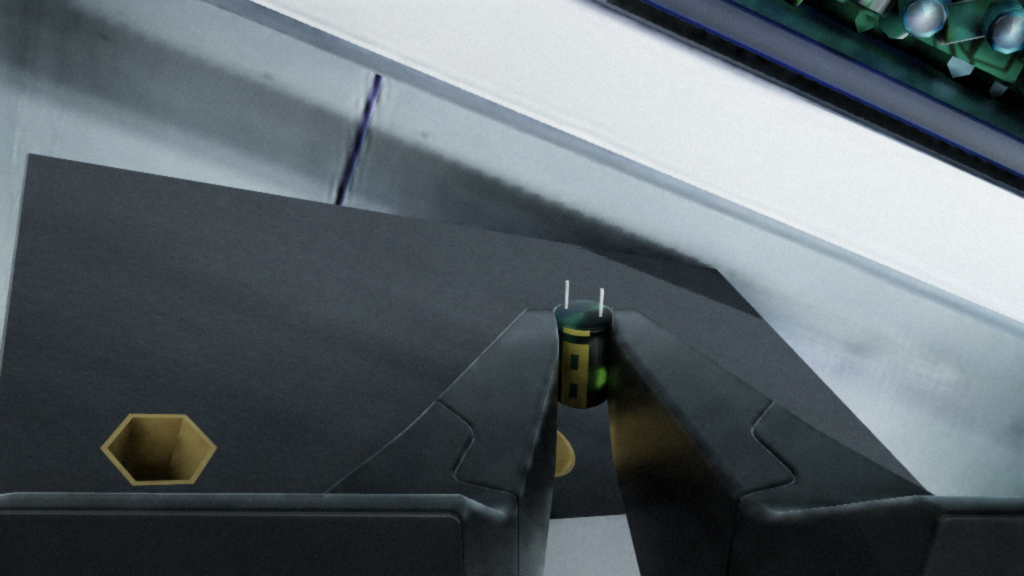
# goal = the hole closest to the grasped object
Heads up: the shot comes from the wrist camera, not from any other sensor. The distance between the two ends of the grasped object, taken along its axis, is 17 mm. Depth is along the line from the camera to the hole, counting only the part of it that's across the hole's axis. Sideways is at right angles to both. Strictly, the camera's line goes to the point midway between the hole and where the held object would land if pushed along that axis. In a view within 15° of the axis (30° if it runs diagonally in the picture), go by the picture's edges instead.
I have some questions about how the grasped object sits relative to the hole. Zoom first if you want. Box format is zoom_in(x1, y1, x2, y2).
zoom_in(360, 190, 740, 570)
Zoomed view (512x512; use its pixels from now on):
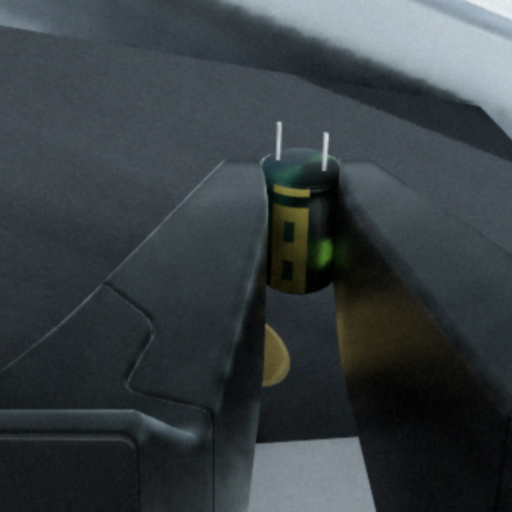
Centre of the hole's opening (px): [240, 344]
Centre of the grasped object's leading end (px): [296, 274]
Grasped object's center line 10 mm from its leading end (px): [299, 192]
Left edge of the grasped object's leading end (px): [258, 266]
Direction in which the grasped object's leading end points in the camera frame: [0.00, 0.89, 0.45]
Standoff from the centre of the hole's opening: 16 mm
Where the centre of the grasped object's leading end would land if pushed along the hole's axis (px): [235, 375]
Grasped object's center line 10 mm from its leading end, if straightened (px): [339, 203]
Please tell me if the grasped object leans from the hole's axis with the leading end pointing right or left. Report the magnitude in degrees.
23 degrees right
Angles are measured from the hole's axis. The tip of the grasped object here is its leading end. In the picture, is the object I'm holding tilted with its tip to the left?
No
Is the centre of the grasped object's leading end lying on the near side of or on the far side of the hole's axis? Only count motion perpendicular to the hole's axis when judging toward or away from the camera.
Near side
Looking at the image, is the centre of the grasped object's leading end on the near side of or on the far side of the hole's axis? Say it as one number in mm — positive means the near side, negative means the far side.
5
